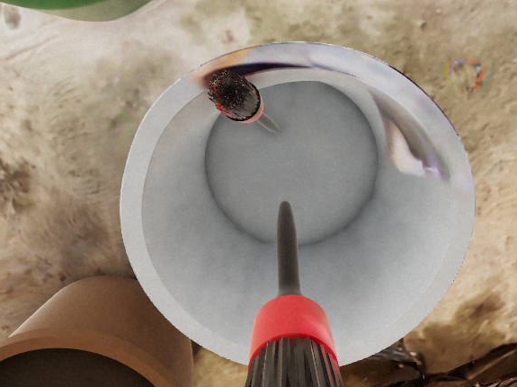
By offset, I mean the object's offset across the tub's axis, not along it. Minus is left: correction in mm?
7.6 mm
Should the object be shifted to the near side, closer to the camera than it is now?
No
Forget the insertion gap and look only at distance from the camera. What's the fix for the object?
Move it away from the camera.
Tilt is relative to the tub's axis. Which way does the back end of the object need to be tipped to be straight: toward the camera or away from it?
The back end needs to be tipped toward the camera.
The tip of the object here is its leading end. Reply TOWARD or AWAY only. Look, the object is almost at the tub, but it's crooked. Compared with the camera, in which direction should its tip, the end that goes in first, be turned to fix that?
AWAY
